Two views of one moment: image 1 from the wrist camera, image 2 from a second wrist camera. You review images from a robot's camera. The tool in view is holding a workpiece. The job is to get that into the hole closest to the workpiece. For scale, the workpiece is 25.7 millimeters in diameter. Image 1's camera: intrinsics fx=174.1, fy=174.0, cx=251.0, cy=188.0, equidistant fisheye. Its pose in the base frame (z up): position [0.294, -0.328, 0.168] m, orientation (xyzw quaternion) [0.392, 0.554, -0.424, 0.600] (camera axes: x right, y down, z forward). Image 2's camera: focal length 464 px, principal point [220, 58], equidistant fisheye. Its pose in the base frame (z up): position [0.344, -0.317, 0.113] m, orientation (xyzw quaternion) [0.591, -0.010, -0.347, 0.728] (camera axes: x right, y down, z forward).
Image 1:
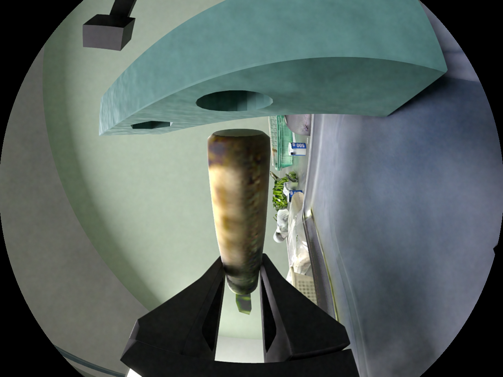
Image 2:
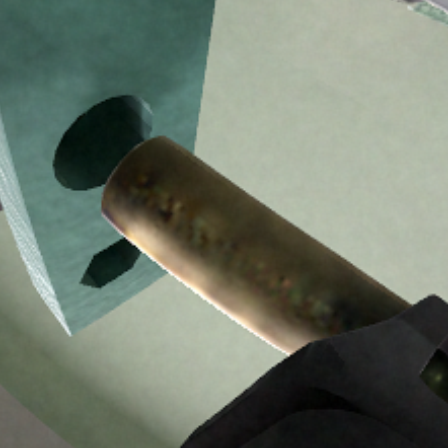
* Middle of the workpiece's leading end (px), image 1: [238, 132]
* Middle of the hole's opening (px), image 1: [234, 102]
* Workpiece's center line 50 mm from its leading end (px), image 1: [240, 230]
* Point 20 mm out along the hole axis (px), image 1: [235, 149]
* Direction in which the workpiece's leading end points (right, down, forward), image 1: [0.01, -0.89, -0.46]
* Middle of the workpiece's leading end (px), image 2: [129, 172]
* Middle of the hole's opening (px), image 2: [105, 145]
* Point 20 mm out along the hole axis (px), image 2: [151, 195]
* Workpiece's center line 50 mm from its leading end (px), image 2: [300, 296]
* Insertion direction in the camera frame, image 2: [-0.69, -0.50, 0.53]
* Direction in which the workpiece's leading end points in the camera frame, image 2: [-0.80, -0.52, 0.29]
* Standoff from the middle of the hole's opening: 12.9 mm
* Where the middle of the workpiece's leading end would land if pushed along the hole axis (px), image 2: [100, 140]
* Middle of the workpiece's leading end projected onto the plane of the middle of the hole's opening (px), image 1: [238, 101]
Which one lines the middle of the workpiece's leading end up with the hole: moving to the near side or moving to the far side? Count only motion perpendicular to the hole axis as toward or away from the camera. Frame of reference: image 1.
Far side
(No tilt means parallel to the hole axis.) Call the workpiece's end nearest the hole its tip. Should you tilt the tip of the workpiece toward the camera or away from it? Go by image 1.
away
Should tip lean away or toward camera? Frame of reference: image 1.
away
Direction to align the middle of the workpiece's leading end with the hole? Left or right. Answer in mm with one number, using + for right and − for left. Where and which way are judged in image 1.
-1.7
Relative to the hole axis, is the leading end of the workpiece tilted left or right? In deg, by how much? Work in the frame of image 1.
0°
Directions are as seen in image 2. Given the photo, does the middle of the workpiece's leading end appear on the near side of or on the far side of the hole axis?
Near side
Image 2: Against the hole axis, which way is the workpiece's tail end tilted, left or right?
Right
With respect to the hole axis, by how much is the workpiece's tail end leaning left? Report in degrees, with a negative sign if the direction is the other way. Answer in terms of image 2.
-8
